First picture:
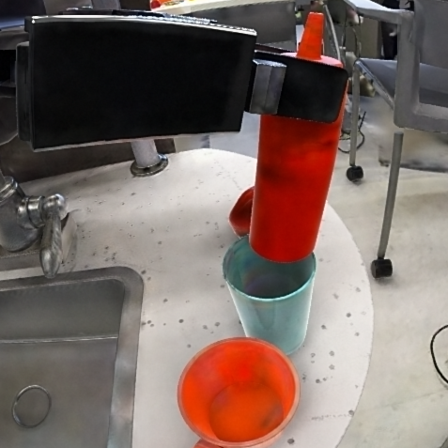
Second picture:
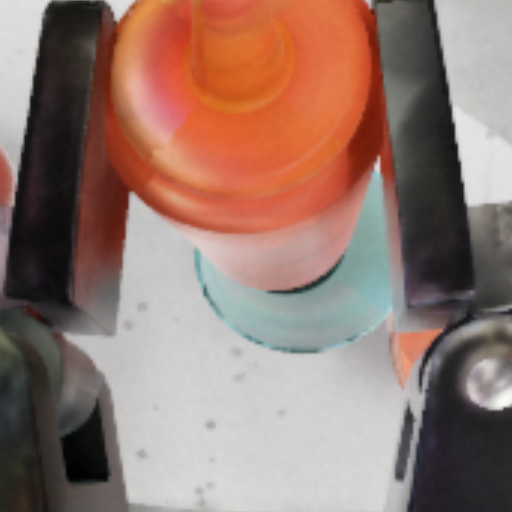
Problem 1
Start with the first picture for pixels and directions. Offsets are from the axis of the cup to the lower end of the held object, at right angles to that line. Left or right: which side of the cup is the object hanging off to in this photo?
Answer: right
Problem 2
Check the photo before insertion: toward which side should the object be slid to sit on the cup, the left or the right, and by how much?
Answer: The left, 7.5 mm
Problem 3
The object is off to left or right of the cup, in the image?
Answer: Right
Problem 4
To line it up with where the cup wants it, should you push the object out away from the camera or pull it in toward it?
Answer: Pull in
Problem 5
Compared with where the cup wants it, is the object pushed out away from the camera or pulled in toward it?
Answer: Pushed out
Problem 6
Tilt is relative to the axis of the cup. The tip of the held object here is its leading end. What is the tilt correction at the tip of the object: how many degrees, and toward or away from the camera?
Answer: 5° away from the camera
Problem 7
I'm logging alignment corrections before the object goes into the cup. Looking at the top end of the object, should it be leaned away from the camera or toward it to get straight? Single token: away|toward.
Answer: toward
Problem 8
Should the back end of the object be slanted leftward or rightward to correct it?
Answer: It should be slanted leftward.
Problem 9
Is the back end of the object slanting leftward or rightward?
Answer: It slants rightward.
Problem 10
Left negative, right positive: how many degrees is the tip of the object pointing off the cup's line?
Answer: -6°
